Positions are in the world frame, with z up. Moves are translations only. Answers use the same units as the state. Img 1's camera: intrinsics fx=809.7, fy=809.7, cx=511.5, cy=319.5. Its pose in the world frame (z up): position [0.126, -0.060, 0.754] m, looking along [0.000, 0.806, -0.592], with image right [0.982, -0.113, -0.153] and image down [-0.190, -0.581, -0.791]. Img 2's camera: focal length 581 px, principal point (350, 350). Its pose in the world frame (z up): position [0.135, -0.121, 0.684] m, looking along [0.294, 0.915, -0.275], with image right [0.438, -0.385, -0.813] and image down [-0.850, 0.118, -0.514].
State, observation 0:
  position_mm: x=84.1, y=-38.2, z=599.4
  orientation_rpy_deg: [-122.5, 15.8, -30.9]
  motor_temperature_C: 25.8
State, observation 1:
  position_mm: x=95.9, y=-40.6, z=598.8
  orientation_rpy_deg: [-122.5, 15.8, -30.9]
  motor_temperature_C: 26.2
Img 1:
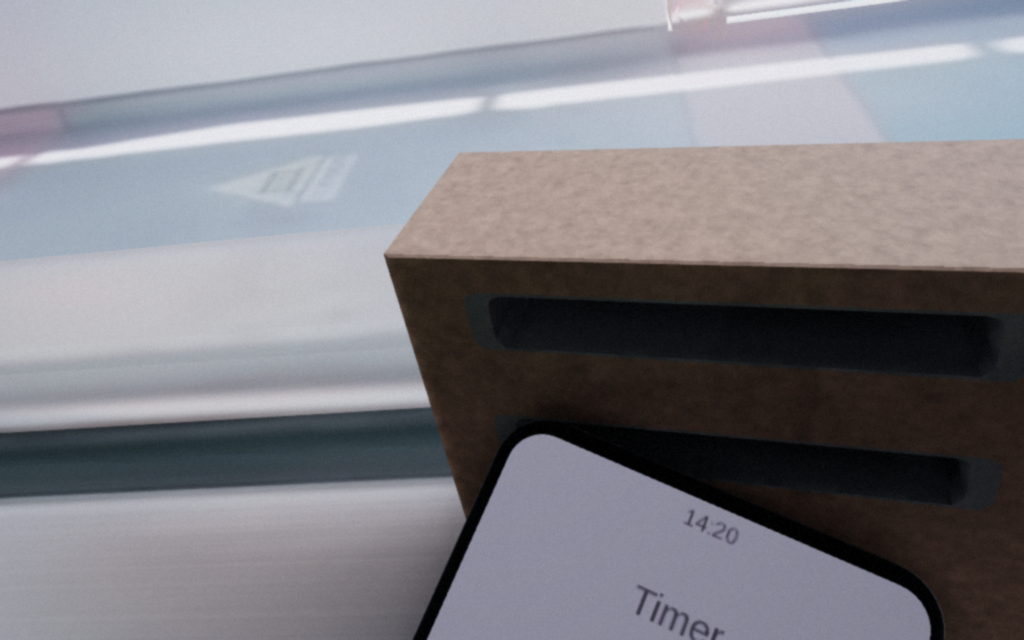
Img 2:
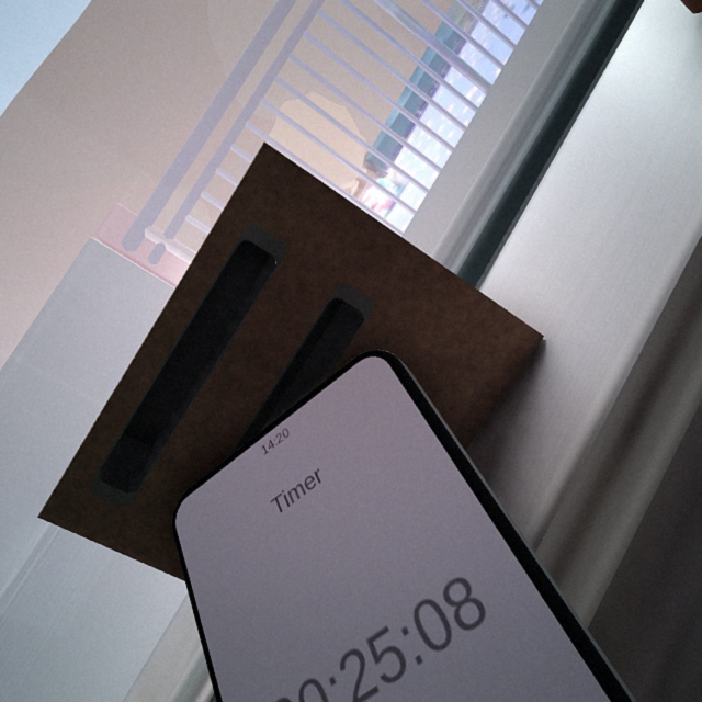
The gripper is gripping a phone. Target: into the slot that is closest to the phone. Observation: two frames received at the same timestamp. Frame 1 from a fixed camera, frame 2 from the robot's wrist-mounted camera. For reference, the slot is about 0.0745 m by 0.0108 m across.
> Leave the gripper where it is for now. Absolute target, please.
x=95.9, y=-40.6, z=598.8
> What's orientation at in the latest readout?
[-122.5, 15.8, -30.9]
